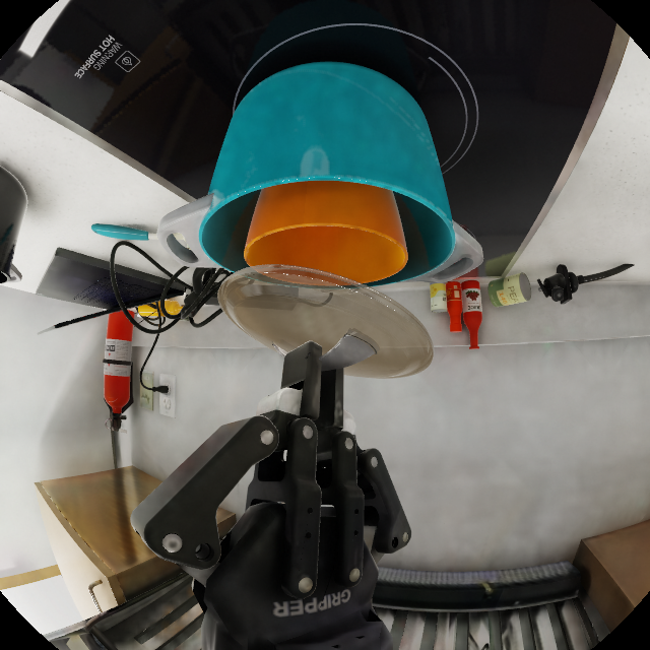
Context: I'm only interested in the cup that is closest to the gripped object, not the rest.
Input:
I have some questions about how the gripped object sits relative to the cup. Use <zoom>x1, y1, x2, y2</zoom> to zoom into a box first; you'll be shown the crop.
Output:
<zoom>130, 90, 490, 450</zoom>
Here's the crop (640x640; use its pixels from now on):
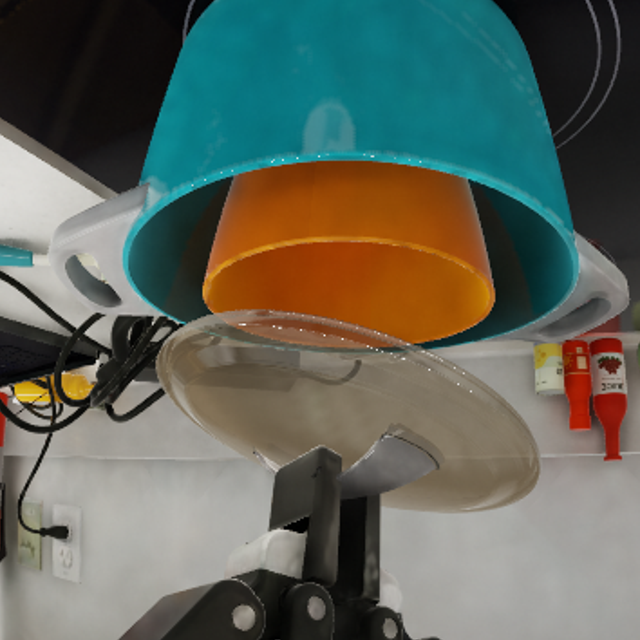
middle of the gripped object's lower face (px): (344, 428)
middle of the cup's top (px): (348, 307)
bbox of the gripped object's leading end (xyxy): [166, 309, 537, 498]
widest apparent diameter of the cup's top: 294 px
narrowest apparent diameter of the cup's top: 109 px
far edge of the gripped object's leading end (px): (333, 479)
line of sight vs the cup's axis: 69°
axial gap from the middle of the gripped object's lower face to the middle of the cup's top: 30.4 mm
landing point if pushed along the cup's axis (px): (346, 328)
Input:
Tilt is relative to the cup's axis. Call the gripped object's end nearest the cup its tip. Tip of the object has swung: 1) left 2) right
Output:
2
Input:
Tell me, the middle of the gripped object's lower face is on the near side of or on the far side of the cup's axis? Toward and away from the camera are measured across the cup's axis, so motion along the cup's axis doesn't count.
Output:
far side
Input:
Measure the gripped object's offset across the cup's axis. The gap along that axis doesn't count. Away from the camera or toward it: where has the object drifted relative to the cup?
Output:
Away from it
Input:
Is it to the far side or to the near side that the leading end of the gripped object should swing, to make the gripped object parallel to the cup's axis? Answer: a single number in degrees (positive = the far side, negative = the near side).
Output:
-15
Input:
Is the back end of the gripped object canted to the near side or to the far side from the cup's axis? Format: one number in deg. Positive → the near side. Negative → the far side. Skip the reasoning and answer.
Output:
15
